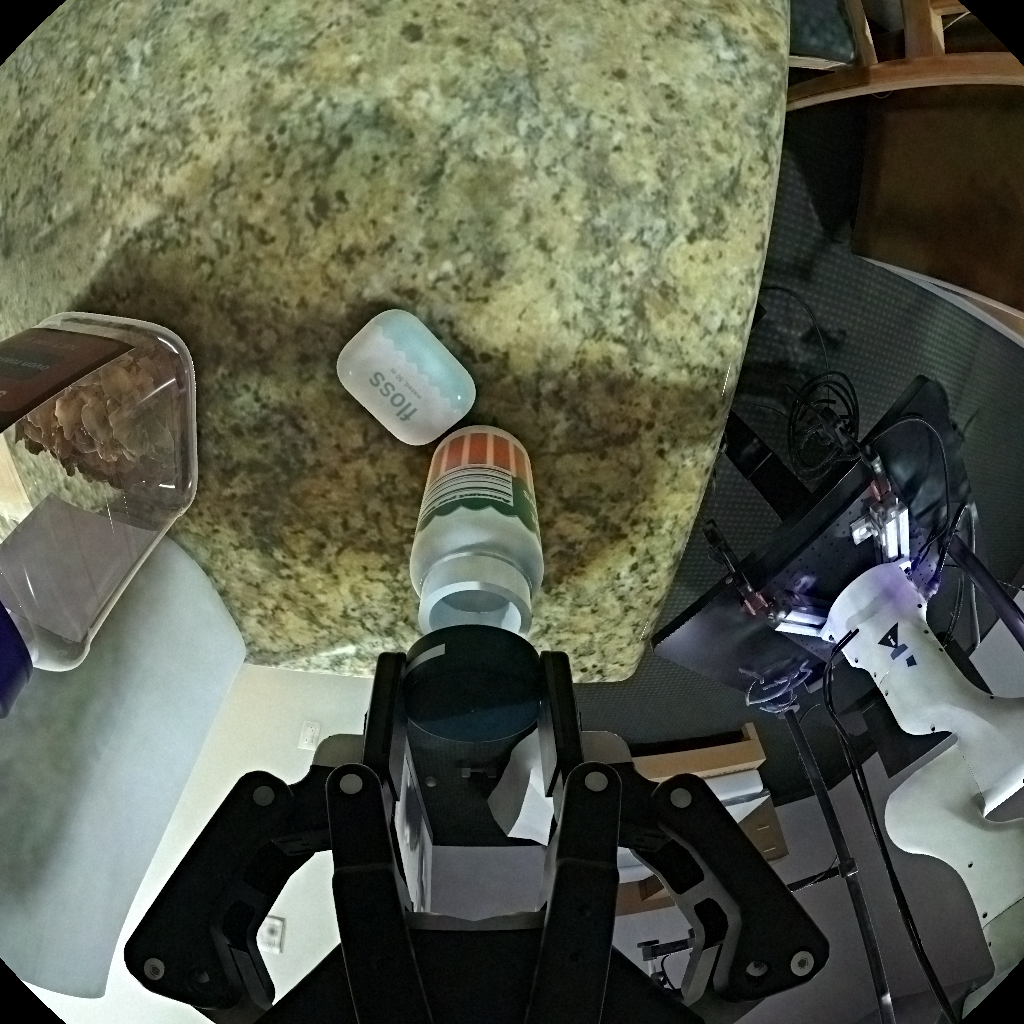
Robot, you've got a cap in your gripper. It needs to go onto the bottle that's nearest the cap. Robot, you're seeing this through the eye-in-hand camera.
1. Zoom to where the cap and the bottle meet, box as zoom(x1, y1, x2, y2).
zoom(350, 500, 590, 740)
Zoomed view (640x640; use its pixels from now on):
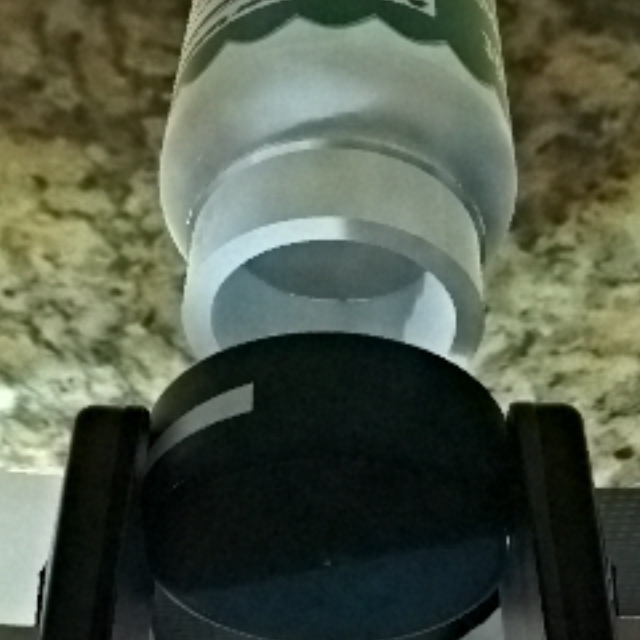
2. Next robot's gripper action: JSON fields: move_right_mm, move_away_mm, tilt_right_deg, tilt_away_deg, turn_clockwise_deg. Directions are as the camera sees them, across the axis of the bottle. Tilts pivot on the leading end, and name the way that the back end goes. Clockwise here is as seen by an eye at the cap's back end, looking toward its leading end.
{"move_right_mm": 0.4, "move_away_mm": 4.6, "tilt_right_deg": -1, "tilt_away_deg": 2, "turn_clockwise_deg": 0}
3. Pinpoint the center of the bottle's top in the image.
[333, 327]
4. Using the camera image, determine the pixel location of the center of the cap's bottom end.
[327, 452]
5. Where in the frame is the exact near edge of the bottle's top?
[335, 217]
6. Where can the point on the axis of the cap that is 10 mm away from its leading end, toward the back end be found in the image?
[327, 526]
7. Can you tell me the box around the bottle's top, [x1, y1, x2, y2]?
[182, 219, 483, 417]
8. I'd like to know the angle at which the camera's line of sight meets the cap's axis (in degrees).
52
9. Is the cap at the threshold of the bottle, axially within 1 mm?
No
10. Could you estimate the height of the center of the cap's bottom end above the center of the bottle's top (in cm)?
2.3
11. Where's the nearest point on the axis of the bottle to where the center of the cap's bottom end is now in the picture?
[331, 476]
